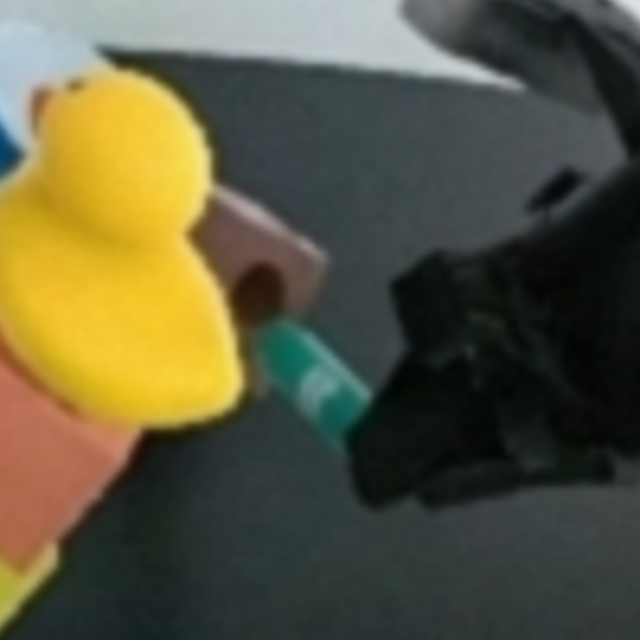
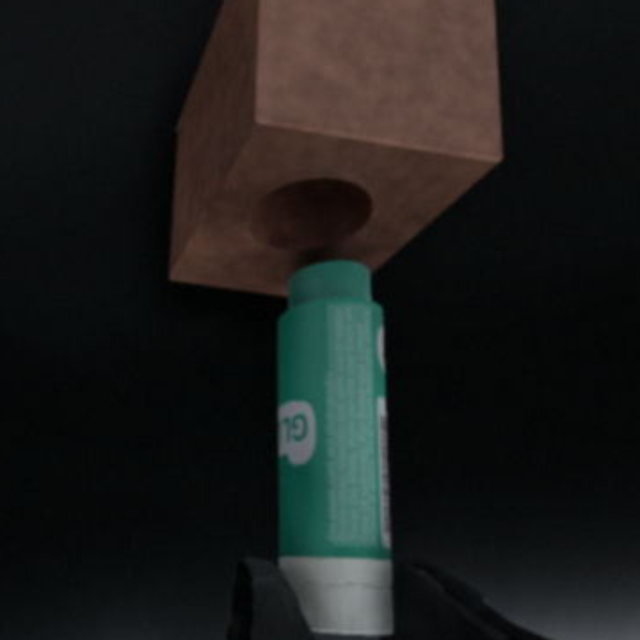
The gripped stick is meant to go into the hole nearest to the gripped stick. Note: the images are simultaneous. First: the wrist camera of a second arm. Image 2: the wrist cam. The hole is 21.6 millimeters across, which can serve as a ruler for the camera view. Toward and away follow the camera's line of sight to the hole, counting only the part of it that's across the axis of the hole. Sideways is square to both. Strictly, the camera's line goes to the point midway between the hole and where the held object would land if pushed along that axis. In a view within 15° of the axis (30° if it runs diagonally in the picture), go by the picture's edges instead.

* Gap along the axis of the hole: 5.4 mm
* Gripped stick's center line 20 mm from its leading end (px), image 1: [310, 377]
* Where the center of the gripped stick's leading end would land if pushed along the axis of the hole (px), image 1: [265, 333]
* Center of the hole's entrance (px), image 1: [258, 295]
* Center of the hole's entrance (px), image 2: [307, 217]

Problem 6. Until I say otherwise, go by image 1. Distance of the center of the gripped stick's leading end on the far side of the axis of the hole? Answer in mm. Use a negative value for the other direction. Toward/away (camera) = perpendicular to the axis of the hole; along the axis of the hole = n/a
11.2

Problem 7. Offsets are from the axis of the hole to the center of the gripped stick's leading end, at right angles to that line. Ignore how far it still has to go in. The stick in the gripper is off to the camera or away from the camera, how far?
Away from the camera, 11.2 mm.
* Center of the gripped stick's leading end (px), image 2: [327, 278]

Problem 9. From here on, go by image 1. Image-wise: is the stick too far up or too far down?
Too far down

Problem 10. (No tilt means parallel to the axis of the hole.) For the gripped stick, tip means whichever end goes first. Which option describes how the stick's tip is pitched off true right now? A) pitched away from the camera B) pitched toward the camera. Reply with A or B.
B
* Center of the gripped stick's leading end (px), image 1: [274, 341]

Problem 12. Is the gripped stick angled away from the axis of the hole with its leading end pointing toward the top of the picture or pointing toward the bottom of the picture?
Up

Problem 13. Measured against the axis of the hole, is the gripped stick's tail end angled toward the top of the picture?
No
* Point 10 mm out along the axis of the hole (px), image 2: [307, 267]
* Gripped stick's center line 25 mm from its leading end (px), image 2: [330, 400]
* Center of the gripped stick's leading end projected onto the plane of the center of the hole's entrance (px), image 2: [328, 254]
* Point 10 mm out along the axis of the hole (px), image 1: [276, 310]
